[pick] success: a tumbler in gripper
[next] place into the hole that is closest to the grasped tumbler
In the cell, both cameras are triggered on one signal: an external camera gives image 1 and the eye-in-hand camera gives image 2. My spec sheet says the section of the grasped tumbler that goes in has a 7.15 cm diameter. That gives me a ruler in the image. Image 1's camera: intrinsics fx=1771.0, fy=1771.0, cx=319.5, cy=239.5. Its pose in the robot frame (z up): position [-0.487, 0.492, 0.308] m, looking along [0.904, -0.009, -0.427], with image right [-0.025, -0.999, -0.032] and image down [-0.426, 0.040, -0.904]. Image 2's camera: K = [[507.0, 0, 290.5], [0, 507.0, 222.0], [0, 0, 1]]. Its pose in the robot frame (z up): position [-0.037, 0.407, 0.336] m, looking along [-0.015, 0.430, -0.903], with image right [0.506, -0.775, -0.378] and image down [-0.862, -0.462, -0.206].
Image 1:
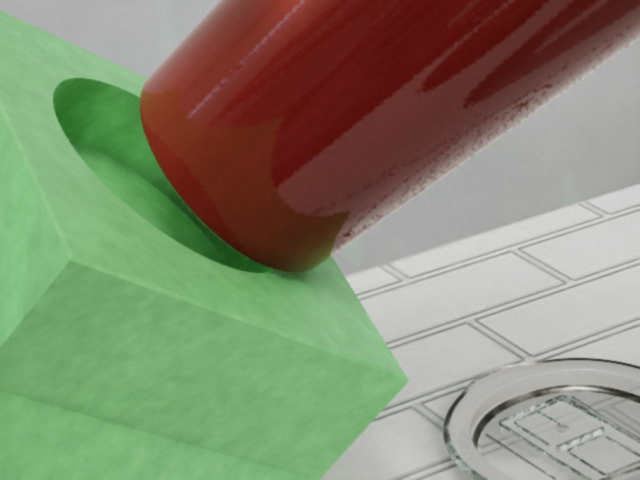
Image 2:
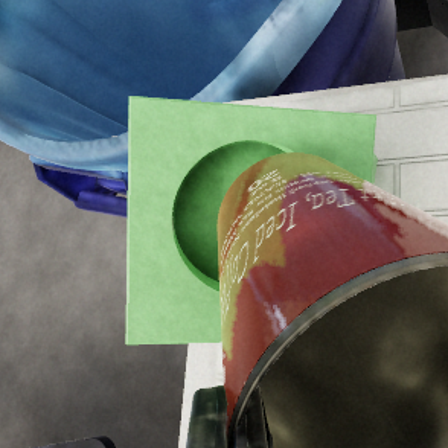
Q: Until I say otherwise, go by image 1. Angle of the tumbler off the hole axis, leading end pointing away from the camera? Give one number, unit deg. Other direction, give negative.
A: 8.0

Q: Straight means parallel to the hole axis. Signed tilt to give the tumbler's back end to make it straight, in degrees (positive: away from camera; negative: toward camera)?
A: +8.0°

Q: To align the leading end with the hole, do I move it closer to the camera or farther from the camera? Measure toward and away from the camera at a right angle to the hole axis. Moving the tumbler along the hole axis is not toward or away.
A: closer

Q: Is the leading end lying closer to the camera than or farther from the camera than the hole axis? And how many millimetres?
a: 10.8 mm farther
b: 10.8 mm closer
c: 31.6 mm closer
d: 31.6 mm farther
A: a

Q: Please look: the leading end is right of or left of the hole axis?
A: right

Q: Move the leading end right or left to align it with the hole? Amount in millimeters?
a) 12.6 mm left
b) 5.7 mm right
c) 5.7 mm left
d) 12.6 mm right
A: a

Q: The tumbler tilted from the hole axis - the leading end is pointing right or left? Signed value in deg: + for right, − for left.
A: -8.3

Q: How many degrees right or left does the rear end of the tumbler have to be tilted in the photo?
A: 8.3° left.
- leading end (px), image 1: [232, 172]
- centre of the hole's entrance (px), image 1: [172, 173]
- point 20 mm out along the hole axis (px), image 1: [216, 117]
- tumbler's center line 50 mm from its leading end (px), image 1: [361, 59]
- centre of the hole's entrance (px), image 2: [253, 220]
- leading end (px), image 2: [290, 223]
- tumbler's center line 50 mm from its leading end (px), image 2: [317, 267]
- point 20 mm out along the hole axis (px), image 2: [259, 226]
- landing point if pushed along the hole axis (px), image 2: [287, 221]
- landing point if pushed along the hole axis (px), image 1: [216, 191]

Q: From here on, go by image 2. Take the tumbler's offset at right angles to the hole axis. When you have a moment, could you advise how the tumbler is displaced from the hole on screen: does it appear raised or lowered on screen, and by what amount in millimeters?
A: Lowered, 0.9 mm

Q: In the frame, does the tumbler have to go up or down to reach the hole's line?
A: It has to go up in the frame.
